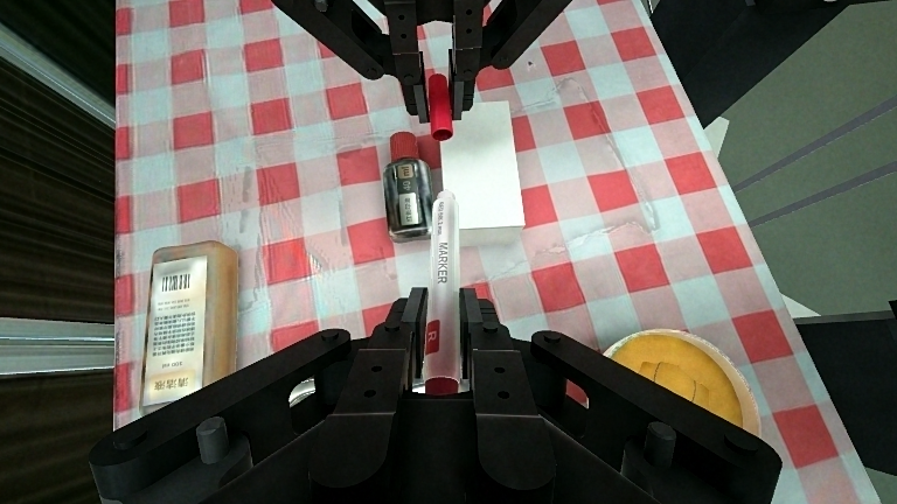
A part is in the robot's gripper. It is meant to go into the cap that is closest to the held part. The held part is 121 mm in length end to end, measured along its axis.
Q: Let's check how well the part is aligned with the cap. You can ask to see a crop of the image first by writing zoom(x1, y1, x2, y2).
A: zoom(360, 110, 520, 270)
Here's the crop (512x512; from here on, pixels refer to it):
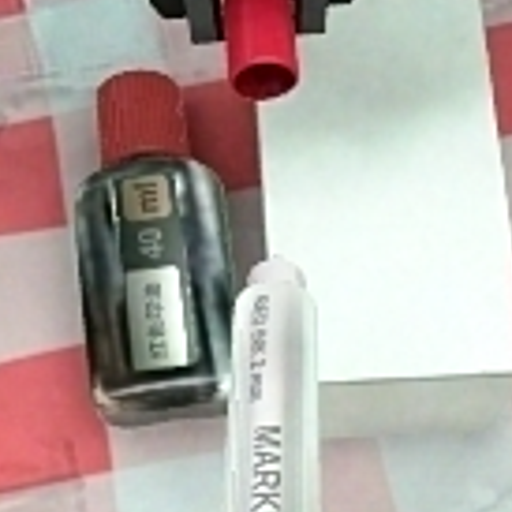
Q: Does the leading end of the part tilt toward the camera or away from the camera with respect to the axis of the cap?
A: Away
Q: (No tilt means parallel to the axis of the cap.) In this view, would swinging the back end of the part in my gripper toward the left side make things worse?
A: Yes
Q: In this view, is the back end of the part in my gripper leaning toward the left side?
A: Yes
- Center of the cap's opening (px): (264, 81)
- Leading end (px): (277, 257)
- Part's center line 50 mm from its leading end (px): (272, 464)
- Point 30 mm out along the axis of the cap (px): (277, 223)
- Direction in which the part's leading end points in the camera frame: [0.01, -0.76, 0.65]
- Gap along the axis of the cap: 37 mm
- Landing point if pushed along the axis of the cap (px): (261, 81)
